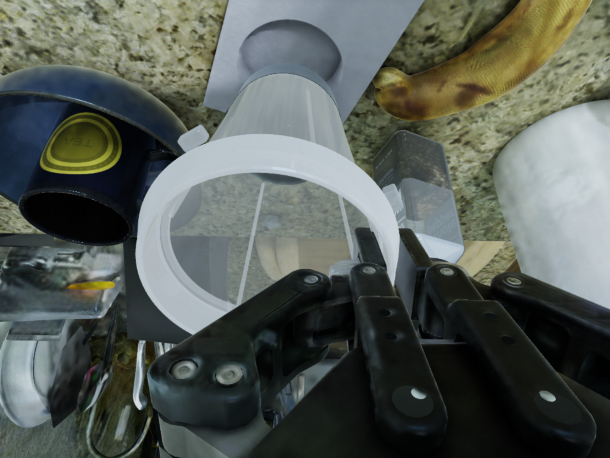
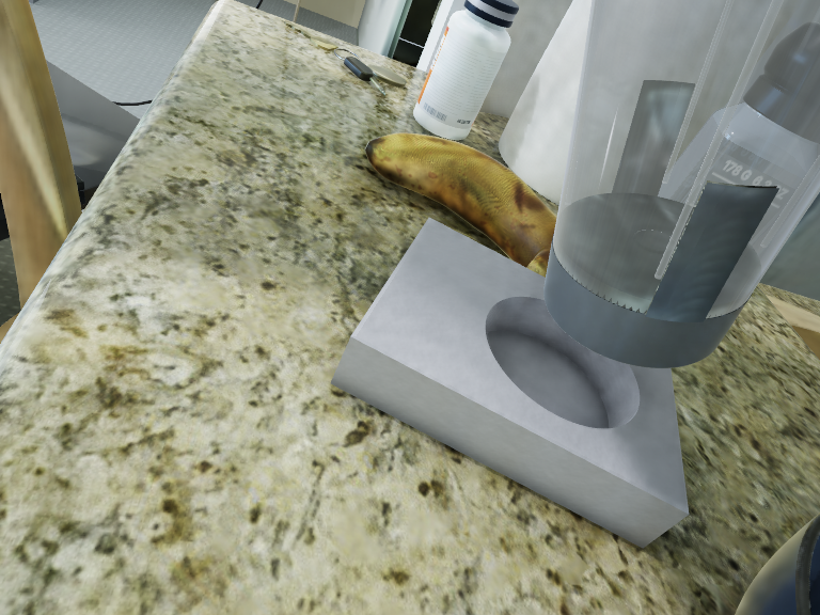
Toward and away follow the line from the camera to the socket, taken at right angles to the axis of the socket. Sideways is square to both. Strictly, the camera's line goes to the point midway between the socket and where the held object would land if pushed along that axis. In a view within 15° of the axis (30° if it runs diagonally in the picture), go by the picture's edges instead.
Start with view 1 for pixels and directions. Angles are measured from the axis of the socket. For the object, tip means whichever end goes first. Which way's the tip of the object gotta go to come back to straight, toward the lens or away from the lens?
Toward
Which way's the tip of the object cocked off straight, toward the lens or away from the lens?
Away
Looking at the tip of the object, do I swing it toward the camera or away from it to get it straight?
Toward
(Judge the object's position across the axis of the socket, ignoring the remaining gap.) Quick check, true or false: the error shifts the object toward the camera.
False
